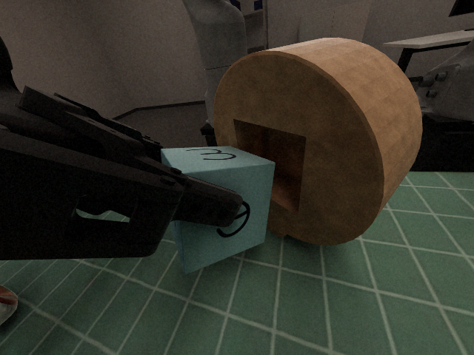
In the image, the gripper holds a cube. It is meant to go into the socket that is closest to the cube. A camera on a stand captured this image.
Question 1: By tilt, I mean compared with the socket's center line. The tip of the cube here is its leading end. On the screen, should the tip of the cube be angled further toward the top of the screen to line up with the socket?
Yes
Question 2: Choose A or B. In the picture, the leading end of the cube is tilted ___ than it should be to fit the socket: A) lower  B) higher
A
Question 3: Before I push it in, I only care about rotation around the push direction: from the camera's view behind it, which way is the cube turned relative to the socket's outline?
Counterclockwise
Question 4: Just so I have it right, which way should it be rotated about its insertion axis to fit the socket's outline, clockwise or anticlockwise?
Clockwise
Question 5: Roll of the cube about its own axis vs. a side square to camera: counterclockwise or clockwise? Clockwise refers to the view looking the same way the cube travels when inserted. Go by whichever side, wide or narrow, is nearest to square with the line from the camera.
Clockwise
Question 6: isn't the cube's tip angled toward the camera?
no
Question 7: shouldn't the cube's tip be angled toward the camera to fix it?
yes
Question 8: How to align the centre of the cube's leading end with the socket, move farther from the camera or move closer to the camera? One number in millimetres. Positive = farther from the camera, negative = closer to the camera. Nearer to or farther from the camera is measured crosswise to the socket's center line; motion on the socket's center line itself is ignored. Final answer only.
-24.2
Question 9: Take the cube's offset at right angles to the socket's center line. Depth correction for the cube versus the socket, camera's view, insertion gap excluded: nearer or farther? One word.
nearer
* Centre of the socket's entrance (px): [264, 166]
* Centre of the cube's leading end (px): [245, 189]
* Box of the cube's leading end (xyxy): [227, 145, 276, 242]
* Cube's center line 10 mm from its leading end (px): [236, 191]
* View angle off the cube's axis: 59°
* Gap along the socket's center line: 15.4 mm
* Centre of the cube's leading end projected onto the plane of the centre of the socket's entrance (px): [257, 181]
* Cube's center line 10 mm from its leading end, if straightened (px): [237, 194]
